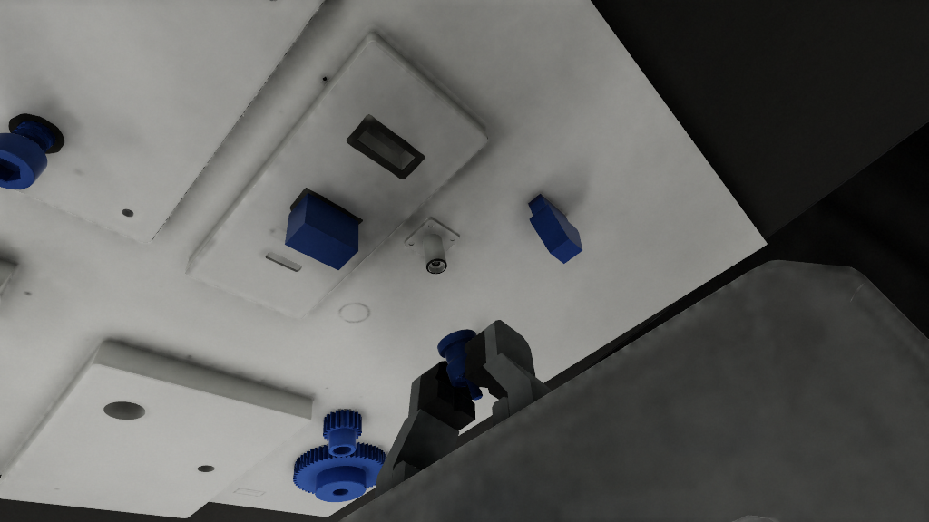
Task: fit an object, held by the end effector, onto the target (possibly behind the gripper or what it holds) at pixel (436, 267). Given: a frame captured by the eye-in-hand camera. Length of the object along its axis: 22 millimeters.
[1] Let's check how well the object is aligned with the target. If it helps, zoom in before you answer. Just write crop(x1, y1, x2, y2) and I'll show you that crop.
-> crop(330, 230, 530, 430)
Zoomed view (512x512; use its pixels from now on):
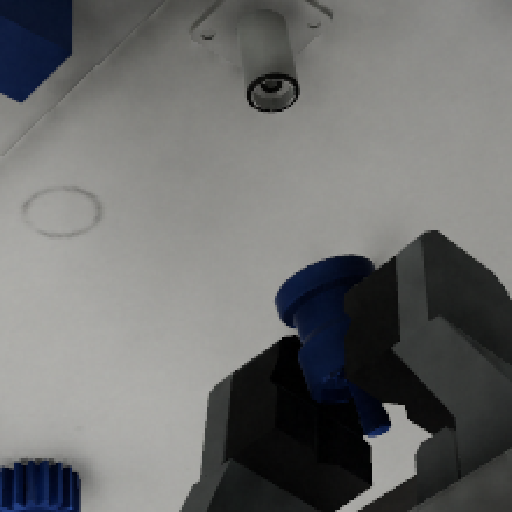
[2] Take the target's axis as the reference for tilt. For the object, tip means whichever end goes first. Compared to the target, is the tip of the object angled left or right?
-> Left.
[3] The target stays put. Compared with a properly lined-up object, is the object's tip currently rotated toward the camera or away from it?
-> The tip is rotated 12° toward the camera.
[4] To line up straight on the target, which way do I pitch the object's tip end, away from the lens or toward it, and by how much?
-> Away from the lens, 12°
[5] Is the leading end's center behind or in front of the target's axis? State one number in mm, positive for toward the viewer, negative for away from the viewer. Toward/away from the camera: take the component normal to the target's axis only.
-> -5.2
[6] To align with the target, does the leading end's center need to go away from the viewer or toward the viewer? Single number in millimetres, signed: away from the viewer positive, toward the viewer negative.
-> -5.2
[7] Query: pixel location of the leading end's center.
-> (323,281)
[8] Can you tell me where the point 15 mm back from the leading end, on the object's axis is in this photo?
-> (361,378)
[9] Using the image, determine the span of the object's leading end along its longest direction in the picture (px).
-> 106 px
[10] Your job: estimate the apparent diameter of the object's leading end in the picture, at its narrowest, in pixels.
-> 43 px
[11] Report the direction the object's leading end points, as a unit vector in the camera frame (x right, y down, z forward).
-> [-0.35, -0.77, 0.53]
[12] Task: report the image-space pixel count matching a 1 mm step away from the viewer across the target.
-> 4.5
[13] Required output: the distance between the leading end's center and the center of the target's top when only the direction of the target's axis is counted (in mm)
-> 32.6 mm
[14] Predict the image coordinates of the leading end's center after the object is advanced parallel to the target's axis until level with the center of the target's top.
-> (291,115)
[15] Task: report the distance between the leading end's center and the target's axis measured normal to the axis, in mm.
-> 5.7 mm
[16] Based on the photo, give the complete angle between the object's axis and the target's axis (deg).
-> 15 deg
